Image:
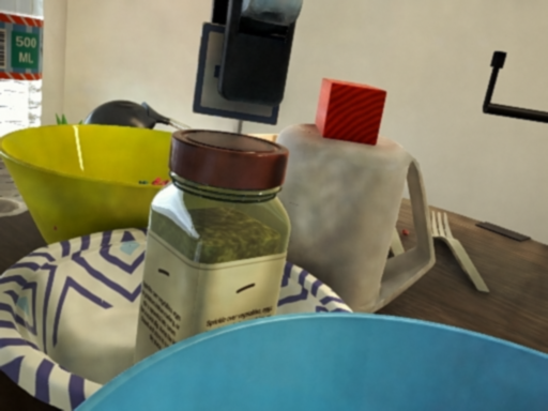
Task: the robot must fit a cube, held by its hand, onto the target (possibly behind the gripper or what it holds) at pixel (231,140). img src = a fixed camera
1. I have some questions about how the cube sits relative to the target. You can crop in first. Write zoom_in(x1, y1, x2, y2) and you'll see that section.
zoom_in(120, 20, 370, 270)
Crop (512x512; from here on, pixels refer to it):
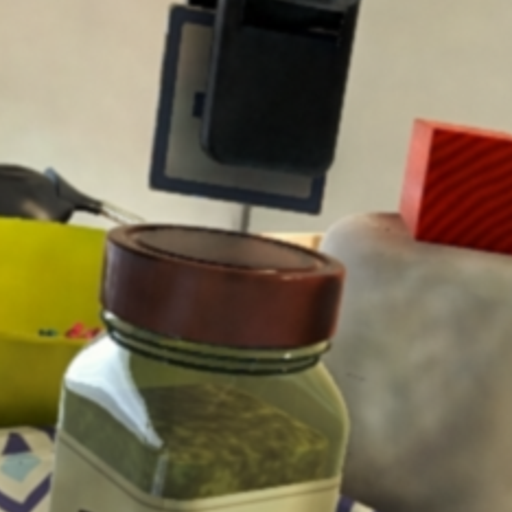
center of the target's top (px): (227, 247)
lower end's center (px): (233, 193)
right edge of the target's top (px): (348, 264)
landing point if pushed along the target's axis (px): (227, 242)
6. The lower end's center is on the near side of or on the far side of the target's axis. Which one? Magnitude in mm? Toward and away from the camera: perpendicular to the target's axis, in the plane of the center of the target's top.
Hard to tell from this view: probably between 2.0 mm to the far side and 12.0 mm to the far side. I'd look again from closer, or from another side.
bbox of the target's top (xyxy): [105, 222, 347, 276]
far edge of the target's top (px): (230, 228)
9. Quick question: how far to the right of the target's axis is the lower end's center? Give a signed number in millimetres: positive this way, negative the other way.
-0.2
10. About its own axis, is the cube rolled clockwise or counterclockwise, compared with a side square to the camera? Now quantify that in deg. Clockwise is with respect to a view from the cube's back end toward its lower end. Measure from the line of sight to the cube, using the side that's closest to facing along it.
counterclockwise, 2°
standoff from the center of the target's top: 8.9 mm
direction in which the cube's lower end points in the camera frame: [-0.16, 0.95, 0.27]
